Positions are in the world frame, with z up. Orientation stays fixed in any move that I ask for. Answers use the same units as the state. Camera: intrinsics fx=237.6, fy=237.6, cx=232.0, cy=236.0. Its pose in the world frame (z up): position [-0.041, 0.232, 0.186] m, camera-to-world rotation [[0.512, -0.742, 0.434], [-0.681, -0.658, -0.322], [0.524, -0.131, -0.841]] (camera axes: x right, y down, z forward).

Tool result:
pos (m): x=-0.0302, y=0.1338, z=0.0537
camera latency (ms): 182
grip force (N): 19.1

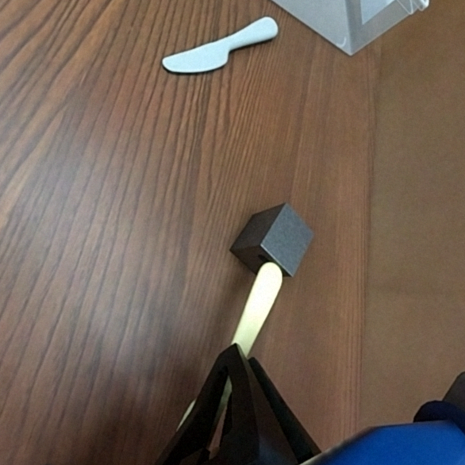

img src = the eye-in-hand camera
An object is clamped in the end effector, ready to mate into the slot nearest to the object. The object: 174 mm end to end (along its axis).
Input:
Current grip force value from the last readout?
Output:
19.1 N

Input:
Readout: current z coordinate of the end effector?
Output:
0.0537 m
